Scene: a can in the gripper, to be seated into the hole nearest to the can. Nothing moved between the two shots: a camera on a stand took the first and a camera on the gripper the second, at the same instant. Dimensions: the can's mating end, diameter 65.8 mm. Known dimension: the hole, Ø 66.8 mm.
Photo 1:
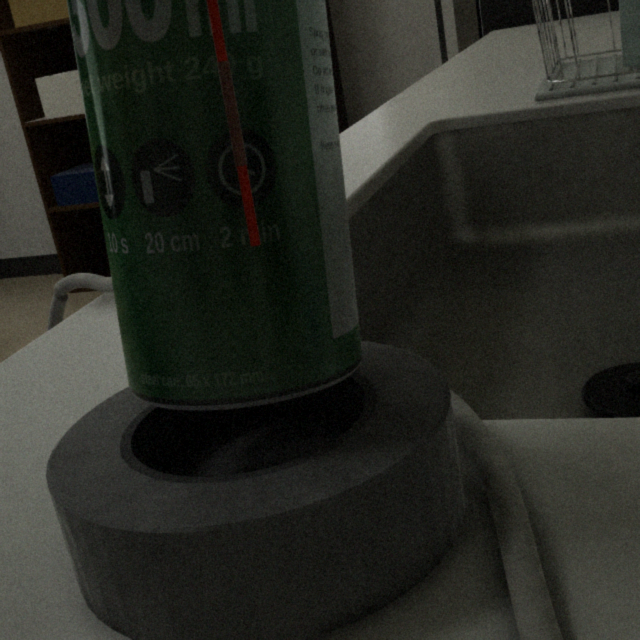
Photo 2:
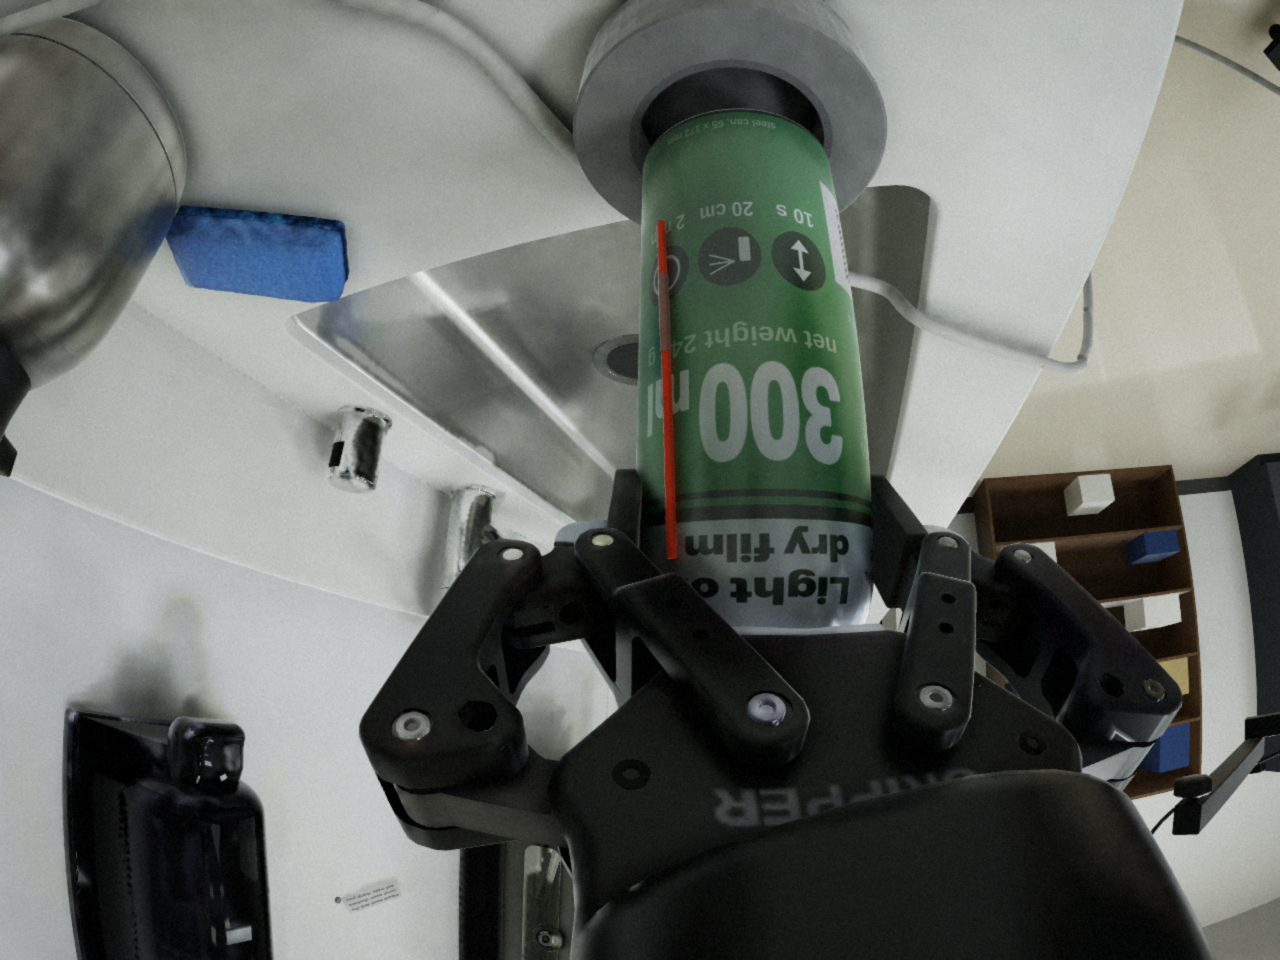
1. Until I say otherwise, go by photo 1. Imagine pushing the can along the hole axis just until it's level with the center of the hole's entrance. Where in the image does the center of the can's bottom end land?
[254, 407]
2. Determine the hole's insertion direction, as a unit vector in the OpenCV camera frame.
[0.17, 0.93, 0.33]
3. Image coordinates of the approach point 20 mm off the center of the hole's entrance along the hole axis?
[234, 350]
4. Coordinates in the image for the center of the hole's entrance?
[248, 415]
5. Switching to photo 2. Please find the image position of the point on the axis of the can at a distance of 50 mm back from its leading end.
[745, 287]
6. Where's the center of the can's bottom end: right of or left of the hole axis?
Right
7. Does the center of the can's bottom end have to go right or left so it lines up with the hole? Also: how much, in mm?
Left, 1 mm
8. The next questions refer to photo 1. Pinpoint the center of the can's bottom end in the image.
[248, 377]
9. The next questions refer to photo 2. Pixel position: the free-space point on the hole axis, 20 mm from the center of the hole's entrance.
[734, 179]
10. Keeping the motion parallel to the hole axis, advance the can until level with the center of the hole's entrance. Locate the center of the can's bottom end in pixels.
[734, 154]
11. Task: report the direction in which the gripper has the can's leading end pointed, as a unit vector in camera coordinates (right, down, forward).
[0.02, -0.98, 0.21]
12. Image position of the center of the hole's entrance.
[731, 144]
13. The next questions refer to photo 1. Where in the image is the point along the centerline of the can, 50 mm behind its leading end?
[224, 201]
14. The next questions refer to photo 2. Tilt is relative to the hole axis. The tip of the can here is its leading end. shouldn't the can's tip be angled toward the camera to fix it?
no
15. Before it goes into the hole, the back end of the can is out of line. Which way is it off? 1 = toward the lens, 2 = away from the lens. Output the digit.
2
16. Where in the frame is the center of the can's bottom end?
[736, 170]
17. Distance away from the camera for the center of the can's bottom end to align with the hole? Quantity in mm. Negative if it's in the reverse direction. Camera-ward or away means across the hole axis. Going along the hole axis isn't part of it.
-5
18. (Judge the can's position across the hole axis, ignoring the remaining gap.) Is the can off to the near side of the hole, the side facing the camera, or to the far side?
far
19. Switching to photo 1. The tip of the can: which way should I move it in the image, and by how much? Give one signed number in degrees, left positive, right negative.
-4°
